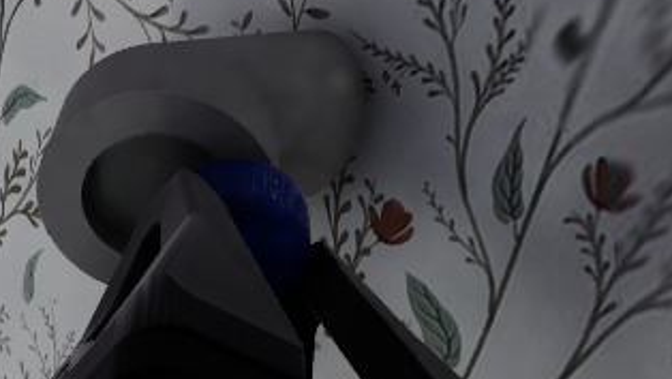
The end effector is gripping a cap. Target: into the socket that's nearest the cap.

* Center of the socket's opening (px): [158, 200]
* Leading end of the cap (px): [236, 218]
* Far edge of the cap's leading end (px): [229, 273]
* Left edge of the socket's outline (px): [81, 194]
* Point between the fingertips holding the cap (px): [238, 234]
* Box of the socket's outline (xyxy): [81, 133, 235, 263]
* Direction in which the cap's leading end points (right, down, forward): [0.00, -0.48, 0.87]
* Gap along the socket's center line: 0.0018 m
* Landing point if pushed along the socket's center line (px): [236, 213]
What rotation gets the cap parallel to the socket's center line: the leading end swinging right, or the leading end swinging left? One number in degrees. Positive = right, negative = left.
1
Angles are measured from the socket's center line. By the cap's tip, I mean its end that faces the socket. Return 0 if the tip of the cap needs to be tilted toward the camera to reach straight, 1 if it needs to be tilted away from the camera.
1
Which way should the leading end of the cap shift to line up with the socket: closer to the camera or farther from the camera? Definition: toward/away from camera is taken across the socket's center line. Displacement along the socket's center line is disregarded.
Closer
